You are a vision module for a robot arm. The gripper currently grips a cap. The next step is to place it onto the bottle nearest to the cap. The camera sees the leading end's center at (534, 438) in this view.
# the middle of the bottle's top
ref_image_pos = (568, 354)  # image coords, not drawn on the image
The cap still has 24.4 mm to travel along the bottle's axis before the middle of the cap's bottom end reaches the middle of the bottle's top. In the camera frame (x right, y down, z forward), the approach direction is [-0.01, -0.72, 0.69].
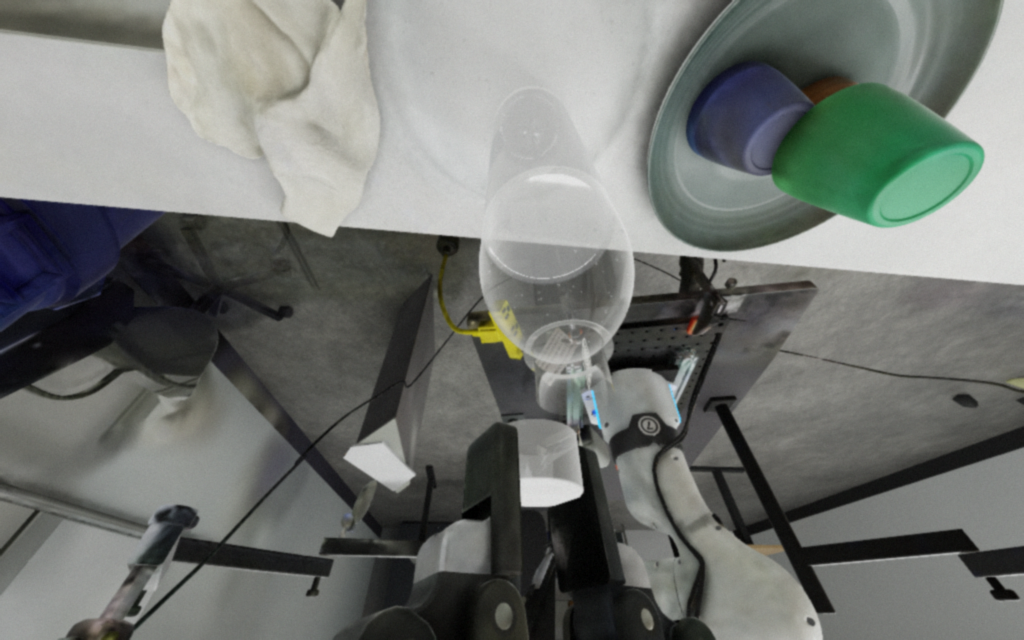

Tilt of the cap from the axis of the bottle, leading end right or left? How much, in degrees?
right, 2°
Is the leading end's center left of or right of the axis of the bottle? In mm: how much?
left, 15.5 mm
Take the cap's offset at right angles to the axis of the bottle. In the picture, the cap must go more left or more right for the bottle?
More right
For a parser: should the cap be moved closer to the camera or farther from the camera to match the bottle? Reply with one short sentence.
It should be moved closer to the camera.
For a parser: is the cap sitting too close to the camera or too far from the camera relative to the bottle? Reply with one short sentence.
It is too far from the camera.
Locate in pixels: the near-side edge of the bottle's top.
(567, 324)
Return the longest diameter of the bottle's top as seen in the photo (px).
91 px
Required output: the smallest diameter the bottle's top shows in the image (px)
54 px
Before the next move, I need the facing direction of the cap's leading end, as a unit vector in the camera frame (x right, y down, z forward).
[0.02, -0.72, 0.70]
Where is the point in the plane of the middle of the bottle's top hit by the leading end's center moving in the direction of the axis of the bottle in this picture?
(530, 379)
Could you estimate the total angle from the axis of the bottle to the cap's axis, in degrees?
2°
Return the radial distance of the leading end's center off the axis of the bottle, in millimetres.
21.0 mm
